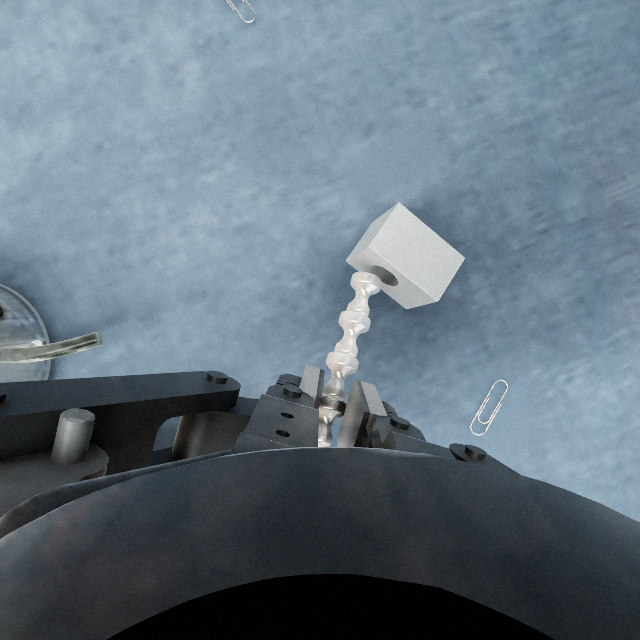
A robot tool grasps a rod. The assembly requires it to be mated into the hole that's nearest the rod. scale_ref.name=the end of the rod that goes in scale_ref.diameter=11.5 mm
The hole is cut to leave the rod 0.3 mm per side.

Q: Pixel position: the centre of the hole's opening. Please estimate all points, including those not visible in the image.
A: (384, 275)
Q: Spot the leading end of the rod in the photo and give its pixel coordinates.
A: (367, 277)
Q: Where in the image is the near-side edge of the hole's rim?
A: (387, 270)
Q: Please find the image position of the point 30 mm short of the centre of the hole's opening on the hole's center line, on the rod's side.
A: (341, 340)
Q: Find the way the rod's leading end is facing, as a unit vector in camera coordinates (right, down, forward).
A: [0.29, -0.91, 0.29]
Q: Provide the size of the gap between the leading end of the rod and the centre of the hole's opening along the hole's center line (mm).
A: 3
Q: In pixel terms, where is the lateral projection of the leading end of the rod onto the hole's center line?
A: (379, 282)
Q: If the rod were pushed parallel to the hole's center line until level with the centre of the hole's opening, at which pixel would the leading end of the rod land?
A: (372, 270)
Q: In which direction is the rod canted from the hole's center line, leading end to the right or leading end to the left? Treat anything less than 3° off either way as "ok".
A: Left
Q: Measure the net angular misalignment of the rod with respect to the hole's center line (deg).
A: 16.6
